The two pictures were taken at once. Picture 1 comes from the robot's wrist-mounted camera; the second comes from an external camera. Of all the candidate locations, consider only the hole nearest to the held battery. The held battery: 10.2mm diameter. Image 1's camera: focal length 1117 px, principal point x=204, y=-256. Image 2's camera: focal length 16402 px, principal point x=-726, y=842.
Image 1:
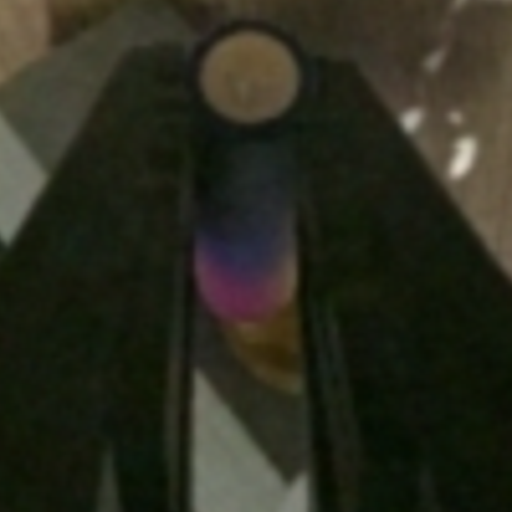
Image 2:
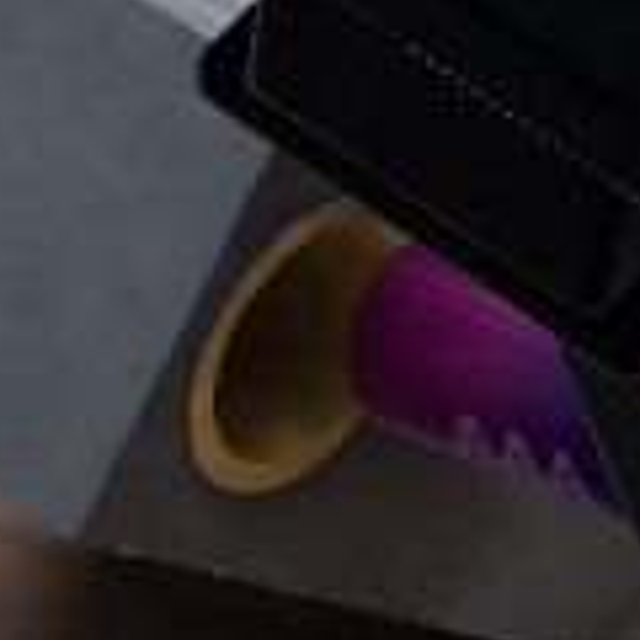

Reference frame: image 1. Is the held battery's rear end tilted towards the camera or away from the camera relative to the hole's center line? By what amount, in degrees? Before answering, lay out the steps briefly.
If it were straight, the held battery would be seen about 25° from end-on
It's seen about 18° from end-on
Its rear end leans 25 - 18 = 7° towards the camera, so its leading end points away from the camera
=> Towards, 7°
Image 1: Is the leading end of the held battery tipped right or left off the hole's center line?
Right
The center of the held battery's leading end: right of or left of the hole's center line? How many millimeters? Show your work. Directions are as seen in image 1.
Leading end at x=246, y=273, hole at x=299, y=303
Gap along the axis ≈ 0.9 mm
Pushed straight in, it lands at x=245, y=277
Its miss has a component of 59.0 px left
Scale that way ≈ 9.85 px/mm
Offset = 59.0 / 9.85 = 6.0 mm
=> Left, 6.0 mm
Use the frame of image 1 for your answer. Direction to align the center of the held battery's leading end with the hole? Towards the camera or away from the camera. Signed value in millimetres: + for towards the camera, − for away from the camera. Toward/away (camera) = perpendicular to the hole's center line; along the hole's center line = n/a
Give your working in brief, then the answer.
Image 1: leading end at x=246, y=273, hole at x=299, y=303
Image 2: leading end at x=399, y=323, hole at x=306, y=344
Let g be the gap along the axis, d the offset away from image 1's camera, and s the offset to the right in image 1
s ≈ -6.0 mm
In image 1 it looks 0.8 mm out along the axis: 0.42 g + 0.91 d + 0.05 s = 0.8
In image 2 it looks 3.5 mm out along the axis: 0.84 g + 0.35 d - 0.4 s = 3.5
Solving: g = 1.0 mm, d = 0.7 mm
=> 0.7
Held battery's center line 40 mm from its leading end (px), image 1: x=249, y=96
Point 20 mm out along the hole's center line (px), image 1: x=328, y=207
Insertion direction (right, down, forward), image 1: [-0.08, 0.76, 0.64]
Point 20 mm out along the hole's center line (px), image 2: x=593, y=521
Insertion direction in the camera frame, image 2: [-0.68, -0.46, 0.57]
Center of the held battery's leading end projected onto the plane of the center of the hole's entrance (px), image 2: x=386, y=315
